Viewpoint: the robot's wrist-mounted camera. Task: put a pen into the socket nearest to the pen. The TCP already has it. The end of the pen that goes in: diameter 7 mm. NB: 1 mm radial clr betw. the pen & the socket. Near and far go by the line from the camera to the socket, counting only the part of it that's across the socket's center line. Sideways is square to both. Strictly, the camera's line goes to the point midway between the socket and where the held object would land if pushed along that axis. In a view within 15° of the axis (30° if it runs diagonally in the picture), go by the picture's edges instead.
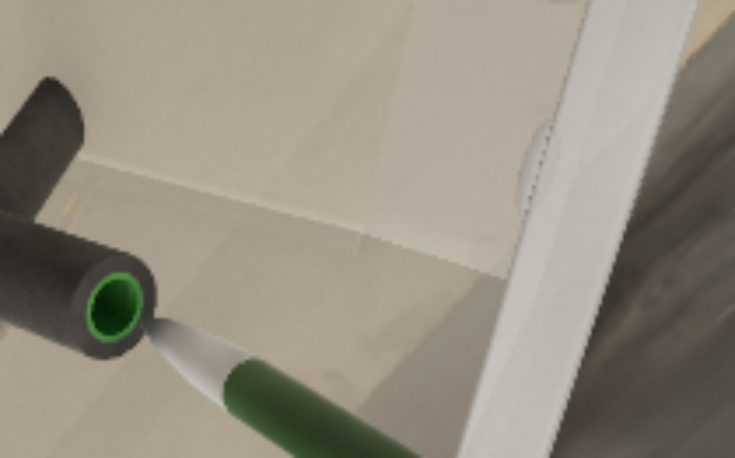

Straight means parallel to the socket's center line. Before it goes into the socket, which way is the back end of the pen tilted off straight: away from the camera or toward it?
The back end is tilted 11° toward the camera.
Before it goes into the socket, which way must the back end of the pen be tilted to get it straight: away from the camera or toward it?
The back end must be tilted 11° away from the camera.
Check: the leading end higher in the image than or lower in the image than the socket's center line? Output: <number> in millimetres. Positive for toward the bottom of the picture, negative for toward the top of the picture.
+0.4
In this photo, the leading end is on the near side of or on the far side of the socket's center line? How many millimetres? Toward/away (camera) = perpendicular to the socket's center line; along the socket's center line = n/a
4.5 mm to the far side
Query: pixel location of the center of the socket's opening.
[114, 307]
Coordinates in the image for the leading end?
[144, 320]
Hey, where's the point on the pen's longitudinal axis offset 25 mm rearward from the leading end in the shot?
[224, 372]
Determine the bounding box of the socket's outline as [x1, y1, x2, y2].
[91, 278, 138, 336]
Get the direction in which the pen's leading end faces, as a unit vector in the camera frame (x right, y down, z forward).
[-0.57, -0.18, 0.80]
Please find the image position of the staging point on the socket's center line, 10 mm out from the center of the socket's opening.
[157, 323]
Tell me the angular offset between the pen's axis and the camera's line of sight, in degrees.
32
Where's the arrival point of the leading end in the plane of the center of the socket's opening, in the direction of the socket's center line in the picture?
[134, 317]
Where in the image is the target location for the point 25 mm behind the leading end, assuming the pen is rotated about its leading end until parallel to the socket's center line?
[256, 363]
